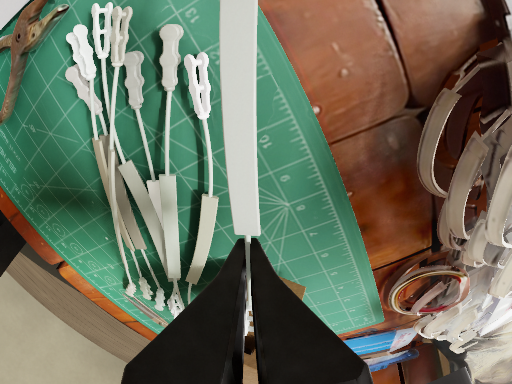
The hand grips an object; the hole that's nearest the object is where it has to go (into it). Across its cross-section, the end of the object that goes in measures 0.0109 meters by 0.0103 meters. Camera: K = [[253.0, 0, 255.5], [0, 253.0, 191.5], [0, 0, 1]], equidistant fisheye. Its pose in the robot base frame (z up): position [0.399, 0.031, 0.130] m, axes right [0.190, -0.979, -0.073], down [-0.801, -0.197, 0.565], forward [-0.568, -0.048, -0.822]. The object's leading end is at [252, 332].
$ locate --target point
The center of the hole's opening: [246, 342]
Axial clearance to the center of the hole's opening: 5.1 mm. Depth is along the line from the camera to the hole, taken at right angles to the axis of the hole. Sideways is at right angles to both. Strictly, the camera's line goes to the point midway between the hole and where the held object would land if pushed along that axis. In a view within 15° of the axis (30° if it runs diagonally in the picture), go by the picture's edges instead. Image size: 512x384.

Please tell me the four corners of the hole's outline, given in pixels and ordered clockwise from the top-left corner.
[241, 330], [259, 338], [252, 355], [232, 347]
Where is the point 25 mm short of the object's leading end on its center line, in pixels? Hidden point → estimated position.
[250, 312]
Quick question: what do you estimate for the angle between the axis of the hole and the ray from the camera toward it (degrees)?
22
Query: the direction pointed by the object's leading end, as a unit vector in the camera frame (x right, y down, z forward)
[0.05, 0.85, 0.53]
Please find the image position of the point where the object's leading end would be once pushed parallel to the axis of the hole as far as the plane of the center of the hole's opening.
[251, 335]
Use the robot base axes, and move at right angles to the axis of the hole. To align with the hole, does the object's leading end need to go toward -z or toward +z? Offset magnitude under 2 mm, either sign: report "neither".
+z
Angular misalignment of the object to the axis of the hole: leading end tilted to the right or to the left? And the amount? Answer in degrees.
14° right
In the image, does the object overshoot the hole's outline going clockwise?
No.
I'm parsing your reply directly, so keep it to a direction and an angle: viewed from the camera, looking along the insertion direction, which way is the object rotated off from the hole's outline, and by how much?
counterclockwise 11°
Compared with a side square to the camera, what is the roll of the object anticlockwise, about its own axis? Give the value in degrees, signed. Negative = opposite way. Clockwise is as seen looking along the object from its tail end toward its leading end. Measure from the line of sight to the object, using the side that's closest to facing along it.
-18
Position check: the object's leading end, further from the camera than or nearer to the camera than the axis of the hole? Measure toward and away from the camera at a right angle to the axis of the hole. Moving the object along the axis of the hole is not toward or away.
further
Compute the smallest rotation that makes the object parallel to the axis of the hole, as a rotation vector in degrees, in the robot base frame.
[0, -2, -14]
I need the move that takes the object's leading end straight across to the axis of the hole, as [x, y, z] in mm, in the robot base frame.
[0.0, 2.6, 5.9]
